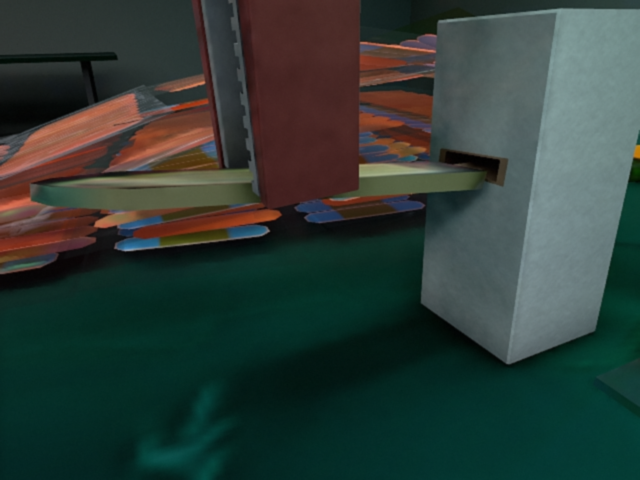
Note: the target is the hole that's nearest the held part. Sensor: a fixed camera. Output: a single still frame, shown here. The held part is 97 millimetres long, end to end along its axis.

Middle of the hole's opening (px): x=469, y=163
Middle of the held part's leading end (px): x=460, y=172
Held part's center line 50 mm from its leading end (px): x=280, y=180
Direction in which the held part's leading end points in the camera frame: [0.90, -0.09, 0.43]
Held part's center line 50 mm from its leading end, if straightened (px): x=280, y=202
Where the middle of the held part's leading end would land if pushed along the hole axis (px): x=464, y=172
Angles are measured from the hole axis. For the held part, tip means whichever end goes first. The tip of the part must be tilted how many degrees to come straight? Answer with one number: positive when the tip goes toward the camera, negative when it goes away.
+2°
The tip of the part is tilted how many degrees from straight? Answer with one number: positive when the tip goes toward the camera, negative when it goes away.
-2°
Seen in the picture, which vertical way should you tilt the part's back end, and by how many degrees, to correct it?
Down, 5°
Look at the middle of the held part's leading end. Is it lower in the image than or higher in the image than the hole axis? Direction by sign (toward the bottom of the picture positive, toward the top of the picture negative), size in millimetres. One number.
2.0
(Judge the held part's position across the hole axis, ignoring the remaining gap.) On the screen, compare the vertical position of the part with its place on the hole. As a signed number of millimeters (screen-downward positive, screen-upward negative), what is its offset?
+2.0 mm
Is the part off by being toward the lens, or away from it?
Away from the lens, 2.3 mm.
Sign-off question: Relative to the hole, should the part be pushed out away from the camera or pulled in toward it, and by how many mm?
In toward the camera, 2.3 mm
